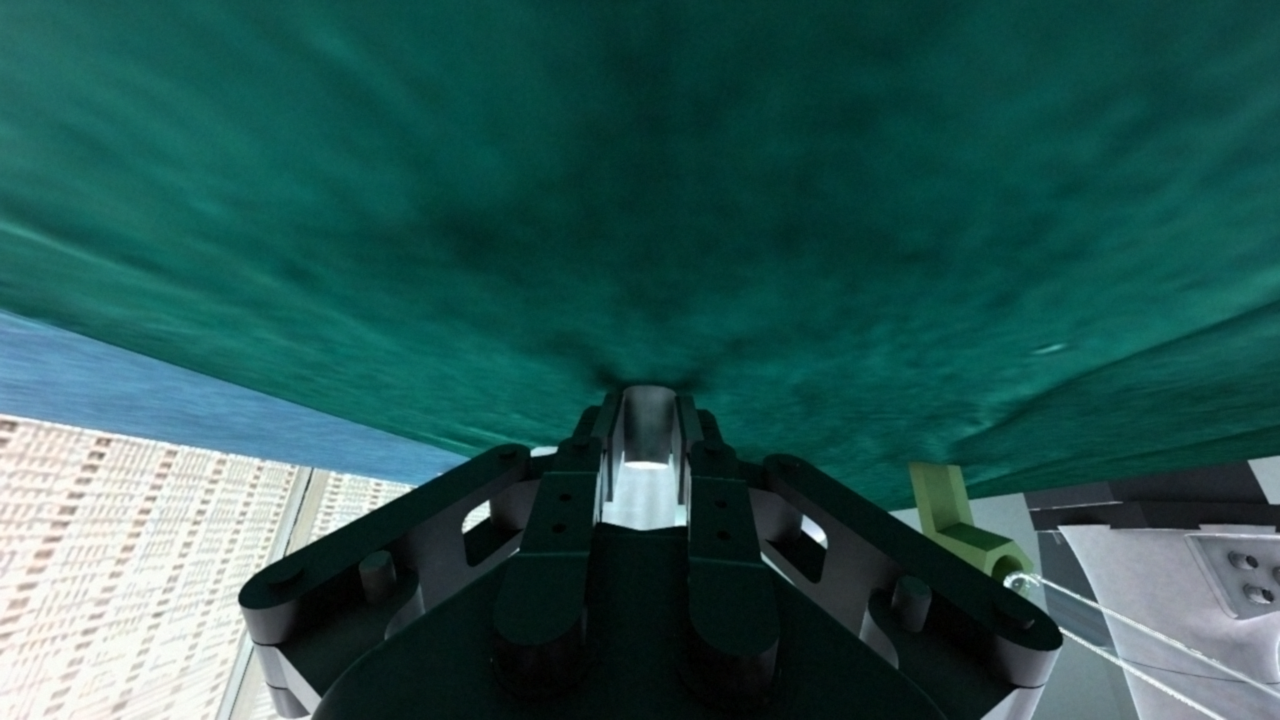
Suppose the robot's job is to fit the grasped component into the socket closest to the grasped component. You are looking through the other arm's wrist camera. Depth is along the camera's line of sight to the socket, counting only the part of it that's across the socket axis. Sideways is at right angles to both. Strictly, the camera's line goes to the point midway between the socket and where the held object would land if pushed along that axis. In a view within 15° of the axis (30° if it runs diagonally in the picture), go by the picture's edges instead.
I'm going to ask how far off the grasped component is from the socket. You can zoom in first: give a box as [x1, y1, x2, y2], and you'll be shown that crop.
[930, 430, 1220, 720]
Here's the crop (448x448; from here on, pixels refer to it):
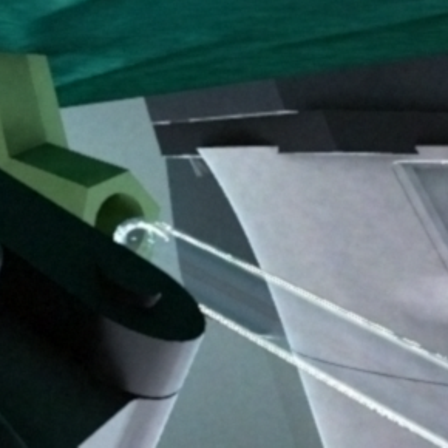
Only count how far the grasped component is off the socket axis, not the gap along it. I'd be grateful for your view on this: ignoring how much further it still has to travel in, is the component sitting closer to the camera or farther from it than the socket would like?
closer
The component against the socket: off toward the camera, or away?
toward the camera
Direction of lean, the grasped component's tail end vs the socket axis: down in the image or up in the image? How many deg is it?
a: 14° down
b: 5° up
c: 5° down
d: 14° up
c
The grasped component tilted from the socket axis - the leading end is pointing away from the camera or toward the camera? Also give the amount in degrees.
2° away
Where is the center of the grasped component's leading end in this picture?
(123, 234)
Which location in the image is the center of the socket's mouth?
(120, 225)
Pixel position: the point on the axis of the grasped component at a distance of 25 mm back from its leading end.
(210, 280)
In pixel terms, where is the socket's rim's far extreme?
(144, 236)
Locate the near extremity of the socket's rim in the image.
(95, 215)
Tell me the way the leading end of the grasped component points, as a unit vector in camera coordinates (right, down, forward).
[-0.16, -0.01, 0.99]
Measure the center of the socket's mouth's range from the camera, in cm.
32.6 cm
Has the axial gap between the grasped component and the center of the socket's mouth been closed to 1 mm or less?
No
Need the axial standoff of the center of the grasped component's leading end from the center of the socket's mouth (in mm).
10.8
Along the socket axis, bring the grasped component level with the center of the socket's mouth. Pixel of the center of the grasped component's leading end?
(90, 220)
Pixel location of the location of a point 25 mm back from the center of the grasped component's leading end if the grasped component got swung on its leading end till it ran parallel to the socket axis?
(215, 274)
